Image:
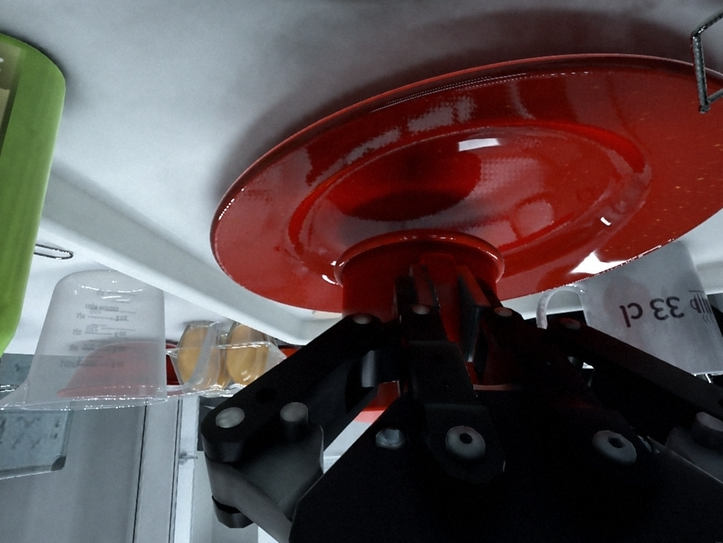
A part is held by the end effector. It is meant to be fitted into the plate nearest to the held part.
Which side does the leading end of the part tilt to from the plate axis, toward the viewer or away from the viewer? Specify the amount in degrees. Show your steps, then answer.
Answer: Leading end at (417, 267)
10 mm back along its center line: (417, 284)
If it were straight, that would be at (419, 284)
The difference has a component of 0.6 px toward the viewer
At about 0.56 px/mm, that's 0.6 / 0.56 = 1.1 mm
Its rear end leans asin(1.1 / 10) = 6° that way, so its leading end points away from the viewer
Answer: 6 degrees away

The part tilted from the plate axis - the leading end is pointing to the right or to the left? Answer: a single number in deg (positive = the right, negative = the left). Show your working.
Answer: Leading end at (417, 267)
10 mm back along its center line: (417, 284)
If it were straight, that would be at (419, 284)
The difference has a component of 1.6 px to the left
At about 1.84 px/mm, that's 1.6 / 1.84 = 0.9 mm
Its rear end leans asin(0.9 / 10) = 5° that way, so its leading end points to the right
Answer: 5
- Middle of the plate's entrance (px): (463, 251)
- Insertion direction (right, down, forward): [-0.08, -0.94, 0.34]
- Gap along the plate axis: 5.3 mm
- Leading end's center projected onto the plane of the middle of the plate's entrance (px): (415, 258)
